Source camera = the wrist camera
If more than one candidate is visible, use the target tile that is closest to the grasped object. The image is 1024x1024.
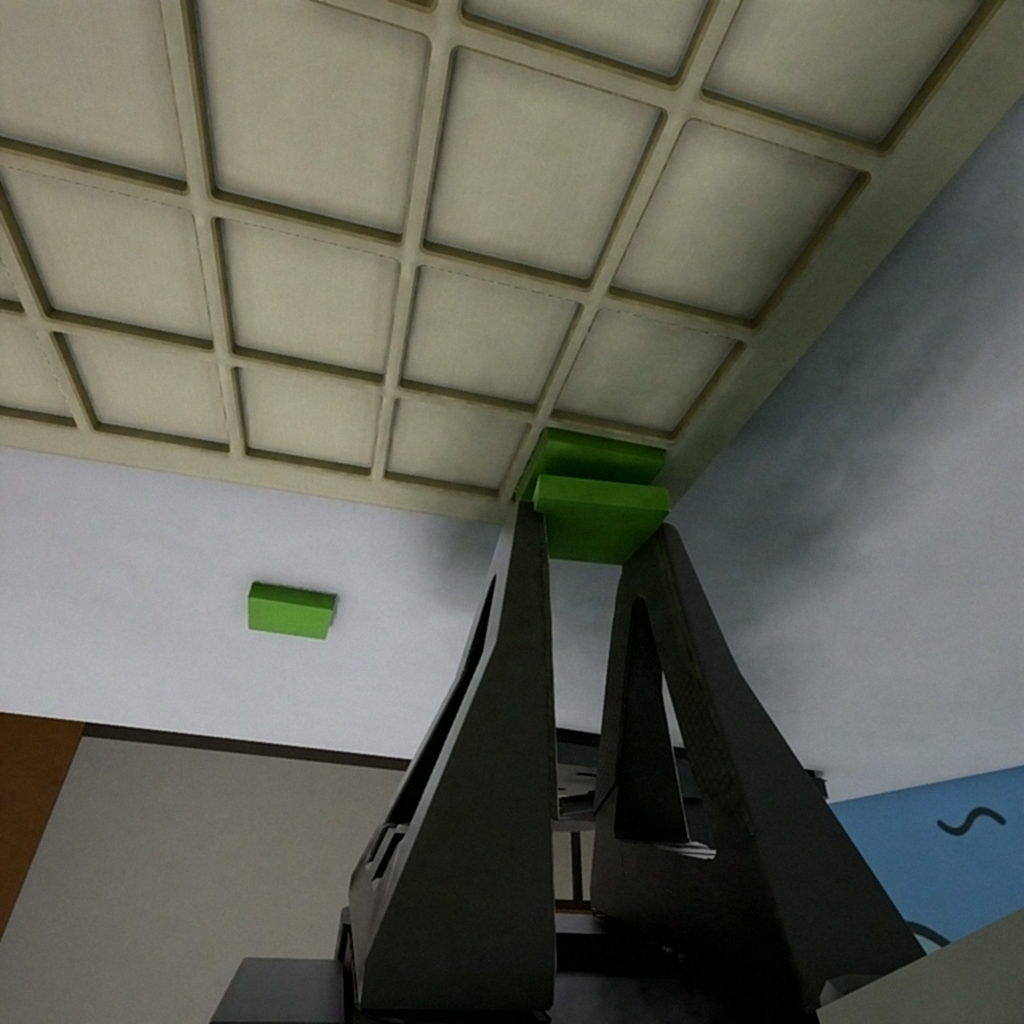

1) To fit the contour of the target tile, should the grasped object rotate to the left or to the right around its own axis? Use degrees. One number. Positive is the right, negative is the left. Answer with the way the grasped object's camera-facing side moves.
+8
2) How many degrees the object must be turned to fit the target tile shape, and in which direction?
8° clockwise
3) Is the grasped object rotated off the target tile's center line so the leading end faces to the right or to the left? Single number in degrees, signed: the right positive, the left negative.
+2
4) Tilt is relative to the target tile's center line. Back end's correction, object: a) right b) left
a
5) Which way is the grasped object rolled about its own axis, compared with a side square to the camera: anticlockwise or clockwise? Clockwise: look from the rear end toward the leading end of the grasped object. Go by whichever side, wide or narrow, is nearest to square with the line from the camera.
Clockwise
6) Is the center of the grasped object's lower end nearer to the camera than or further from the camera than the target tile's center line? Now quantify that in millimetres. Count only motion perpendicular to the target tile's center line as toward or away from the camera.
0.0 mm
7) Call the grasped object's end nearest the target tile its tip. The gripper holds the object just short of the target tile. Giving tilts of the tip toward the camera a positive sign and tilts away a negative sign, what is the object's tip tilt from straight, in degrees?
+4°
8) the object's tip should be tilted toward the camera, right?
no
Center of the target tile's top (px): (586, 488)
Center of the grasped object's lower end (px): (589, 512)
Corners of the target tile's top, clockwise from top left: (548, 439), (668, 462), (618, 528), (513, 511)
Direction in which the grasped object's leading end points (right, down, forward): [0.05, -0.86, 0.50]
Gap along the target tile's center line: 6.4 mm
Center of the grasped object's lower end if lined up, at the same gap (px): (588, 513)
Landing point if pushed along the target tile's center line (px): (587, 488)
